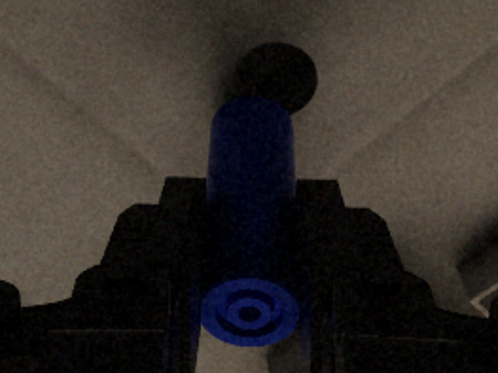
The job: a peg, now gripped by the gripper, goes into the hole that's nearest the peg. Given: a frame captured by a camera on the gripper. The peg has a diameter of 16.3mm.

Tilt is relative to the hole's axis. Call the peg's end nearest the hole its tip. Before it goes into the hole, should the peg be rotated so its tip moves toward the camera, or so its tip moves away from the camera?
It should be rotated so its tip moves away from the camera.
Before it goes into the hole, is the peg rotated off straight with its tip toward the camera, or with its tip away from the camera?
It's rotated with its tip toward the camera.
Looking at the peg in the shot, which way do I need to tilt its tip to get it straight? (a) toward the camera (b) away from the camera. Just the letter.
b
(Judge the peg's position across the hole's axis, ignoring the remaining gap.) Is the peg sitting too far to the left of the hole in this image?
Yes
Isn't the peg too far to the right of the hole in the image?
No
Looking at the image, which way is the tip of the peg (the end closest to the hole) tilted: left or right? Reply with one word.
right
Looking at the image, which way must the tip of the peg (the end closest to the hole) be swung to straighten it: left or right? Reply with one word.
left
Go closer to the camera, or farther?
Closer.
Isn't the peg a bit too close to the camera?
No
